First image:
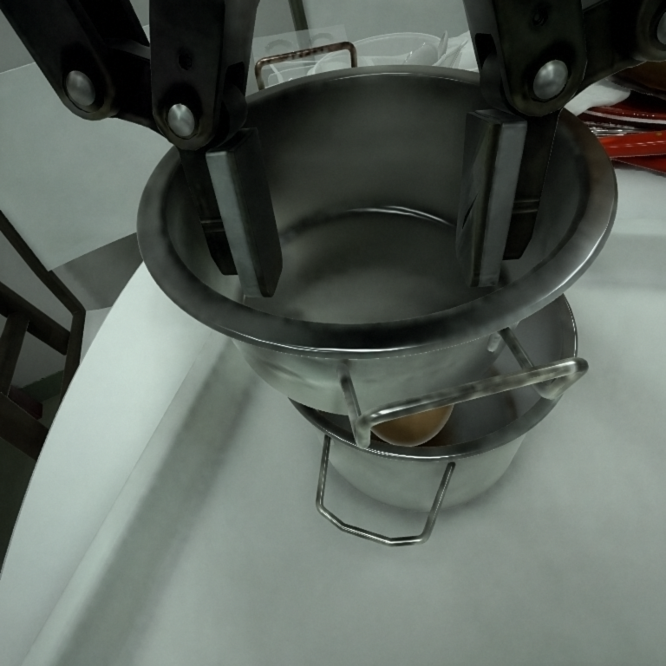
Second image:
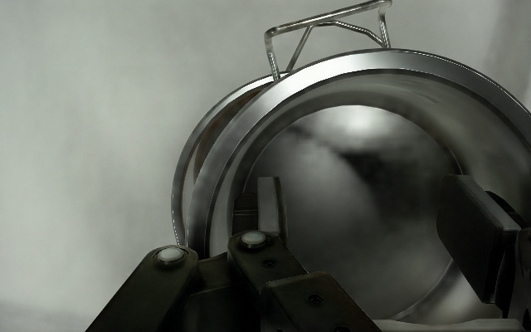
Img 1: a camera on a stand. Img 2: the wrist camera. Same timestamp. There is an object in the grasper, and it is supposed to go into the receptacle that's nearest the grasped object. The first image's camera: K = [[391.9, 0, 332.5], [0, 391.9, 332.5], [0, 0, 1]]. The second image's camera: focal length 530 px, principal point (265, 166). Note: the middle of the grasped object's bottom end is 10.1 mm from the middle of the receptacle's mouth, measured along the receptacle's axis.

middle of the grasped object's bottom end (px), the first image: (367, 294)
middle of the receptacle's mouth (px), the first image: (412, 315)
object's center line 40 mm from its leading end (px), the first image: (361, 181)
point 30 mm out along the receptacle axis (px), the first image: (411, 243)
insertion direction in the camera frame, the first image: [0.16, 0.61, 0.77]
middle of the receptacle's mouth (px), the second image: (307, 205)
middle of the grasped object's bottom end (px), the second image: (350, 216)
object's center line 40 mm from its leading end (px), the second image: (378, 244)
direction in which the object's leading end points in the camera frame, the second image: [-0.02, -0.09, 1.00]
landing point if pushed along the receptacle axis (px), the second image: (344, 209)
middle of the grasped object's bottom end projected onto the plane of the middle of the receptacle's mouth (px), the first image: (370, 315)

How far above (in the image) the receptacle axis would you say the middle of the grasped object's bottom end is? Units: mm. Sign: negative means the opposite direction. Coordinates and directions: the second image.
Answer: -2

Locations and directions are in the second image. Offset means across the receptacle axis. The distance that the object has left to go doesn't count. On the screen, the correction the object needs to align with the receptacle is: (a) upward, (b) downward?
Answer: (a) upward

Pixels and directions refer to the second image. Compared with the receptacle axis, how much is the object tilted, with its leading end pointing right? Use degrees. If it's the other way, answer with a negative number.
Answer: 3

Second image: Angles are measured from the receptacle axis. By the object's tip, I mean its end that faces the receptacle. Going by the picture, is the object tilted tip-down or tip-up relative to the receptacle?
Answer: tip-down
